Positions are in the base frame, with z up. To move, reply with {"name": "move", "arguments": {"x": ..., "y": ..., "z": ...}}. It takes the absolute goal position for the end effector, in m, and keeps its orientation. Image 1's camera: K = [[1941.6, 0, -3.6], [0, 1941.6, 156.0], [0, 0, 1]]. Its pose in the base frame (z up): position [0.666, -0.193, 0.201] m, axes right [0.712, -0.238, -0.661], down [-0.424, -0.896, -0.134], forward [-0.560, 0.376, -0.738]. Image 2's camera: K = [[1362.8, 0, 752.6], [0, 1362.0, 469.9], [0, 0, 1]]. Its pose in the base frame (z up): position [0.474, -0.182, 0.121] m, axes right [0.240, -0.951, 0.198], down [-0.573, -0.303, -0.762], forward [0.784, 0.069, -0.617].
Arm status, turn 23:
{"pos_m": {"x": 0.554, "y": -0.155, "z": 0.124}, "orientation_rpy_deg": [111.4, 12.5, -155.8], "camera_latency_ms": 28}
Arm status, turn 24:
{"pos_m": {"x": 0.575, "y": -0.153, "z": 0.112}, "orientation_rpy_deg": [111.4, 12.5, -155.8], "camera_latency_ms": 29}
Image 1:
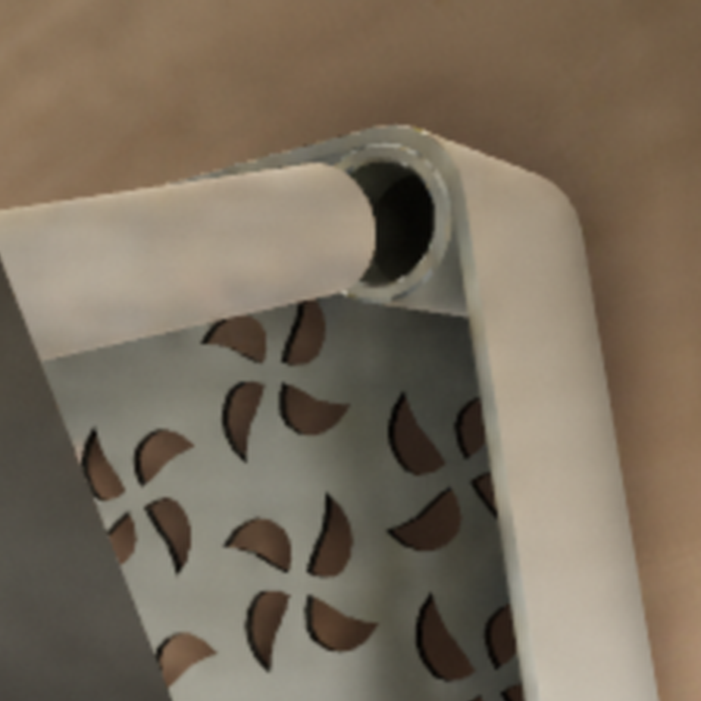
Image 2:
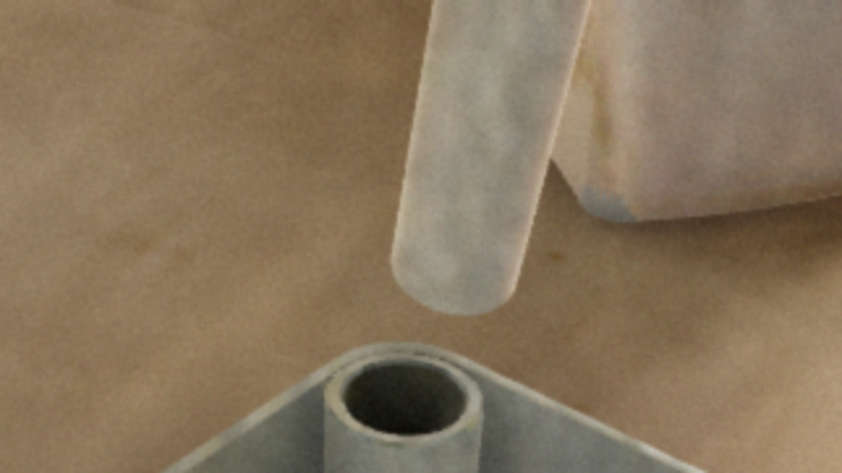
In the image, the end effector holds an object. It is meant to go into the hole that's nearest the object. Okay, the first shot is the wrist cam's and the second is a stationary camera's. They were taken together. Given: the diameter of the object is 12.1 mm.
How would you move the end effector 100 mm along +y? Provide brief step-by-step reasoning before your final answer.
Now at {"x": 0.575, "y": -0.153, "z": 0.112}
Move by {"x": 0.000, "y": 0.100, "z": 0.000}
x: 0.575 + 0.000 = 0.575
y: -0.153 + 0.100 = -0.053
z: 0.112 + 0.000 = 0.112
Final answer: {"name": "move", "arguments": {"x": 0.575, "y": -0.053, "z": 0.112}}

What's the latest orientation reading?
[111.4, 12.5, -155.8]

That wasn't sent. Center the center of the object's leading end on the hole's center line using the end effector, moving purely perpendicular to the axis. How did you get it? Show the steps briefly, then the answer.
Now at {"x": 0.575, "y": -0.153, "z": 0.112}
Move by {"x": -0.002, "y": 0.003, "z": 0.000}
x: 0.575 - 0.002 = 0.573
y: -0.153 + 0.003 = -0.150
z: 0.112 + 0.000 = 0.112
Final answer: {"name": "move", "arguments": {"x": 0.573, "y": -0.150, "z": 0.112}}

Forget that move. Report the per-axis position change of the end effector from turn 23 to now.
{"x": 0.021, "y": 0.002, "z": -0.012}
